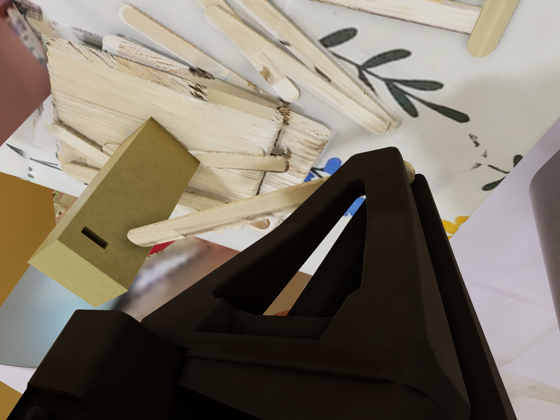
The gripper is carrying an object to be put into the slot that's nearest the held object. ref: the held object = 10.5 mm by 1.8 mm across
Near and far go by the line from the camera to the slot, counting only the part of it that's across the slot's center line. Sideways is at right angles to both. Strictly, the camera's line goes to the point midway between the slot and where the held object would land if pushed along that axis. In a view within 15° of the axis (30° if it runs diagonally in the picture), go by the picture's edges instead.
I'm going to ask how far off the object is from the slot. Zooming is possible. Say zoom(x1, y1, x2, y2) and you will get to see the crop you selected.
zoom(40, 150, 210, 320)
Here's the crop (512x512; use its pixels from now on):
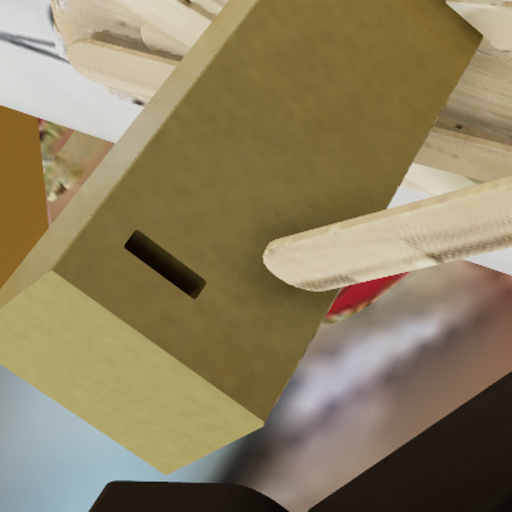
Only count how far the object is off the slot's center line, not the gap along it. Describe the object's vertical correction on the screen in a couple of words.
Move it up
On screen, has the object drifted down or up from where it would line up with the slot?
Down
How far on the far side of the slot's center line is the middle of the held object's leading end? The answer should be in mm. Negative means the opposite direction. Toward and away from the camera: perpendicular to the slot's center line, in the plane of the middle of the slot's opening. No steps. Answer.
6.1
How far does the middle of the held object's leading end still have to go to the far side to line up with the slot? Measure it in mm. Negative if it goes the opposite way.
-6.1
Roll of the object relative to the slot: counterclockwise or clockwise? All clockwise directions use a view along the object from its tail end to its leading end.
Counterclockwise
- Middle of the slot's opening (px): (166, 264)
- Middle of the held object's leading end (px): (277, 271)
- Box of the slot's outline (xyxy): [122, 228, 207, 300]
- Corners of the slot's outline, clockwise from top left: (136, 228), (207, 282), (195, 300), (122, 246)
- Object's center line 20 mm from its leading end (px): (374, 246)
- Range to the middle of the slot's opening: 21.4 cm
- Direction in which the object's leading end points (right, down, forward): [-0.81, 0.20, 0.55]
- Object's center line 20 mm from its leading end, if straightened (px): (358, 221)
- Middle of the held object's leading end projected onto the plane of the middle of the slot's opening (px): (235, 297)
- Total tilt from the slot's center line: 12°
